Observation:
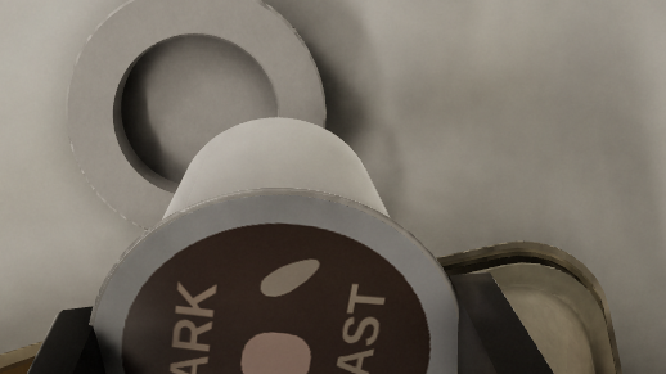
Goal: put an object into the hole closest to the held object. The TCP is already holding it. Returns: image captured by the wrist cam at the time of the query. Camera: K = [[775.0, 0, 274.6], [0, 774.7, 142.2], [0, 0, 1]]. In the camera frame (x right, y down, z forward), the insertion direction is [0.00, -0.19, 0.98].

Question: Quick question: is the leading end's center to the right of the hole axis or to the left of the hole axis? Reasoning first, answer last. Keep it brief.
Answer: Leading end at (275, 206), hole at (195, 116)
Gap along the axis ≈ 41.7 mm
Pushed straight in, it lands at (275, 160)
Its miss has a component of 79.5 px right
Scale that way ≈ 4.14 px/mm
Offset = 79.5 / 4.14 = 19.2 mm
So: right
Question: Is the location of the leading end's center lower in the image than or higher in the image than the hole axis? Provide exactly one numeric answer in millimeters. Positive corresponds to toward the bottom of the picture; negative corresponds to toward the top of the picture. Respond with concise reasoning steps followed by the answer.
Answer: Leading end at (275, 206), hole at (195, 116)
Gap along the axis ≈ 41.7 mm
Pushed straight in, it lands at (275, 160)
Its miss has a component of 43.4 px toward the bottom of the picture
Scale that way ≈ 4.07 px/mm
Offset = 43.4 / 4.07 = 10.7 mm
So: +10.7
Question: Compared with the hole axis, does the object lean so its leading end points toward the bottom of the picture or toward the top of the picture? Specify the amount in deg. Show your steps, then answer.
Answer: Leading end at (275, 206)
30 mm back along its center line: (276, 298)
If it were straight, that would be at (276, 259)
The difference has a component of 40.8 px toward the bottom of the picture
At about 6.18 px/mm, that's 40.8 / 6.18 = 6.6 mm
Its back end leans asin(6.6 / 30) = 13° that way, so its leading end points toward the top of the picture
So: up, 13°
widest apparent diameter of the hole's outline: 166 px
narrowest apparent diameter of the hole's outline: 162 px
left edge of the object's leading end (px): (178, 206)
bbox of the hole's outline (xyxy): [113, 33, 277, 196]
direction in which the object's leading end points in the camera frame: [0.00, -0.40, 0.92]
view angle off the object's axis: 28°
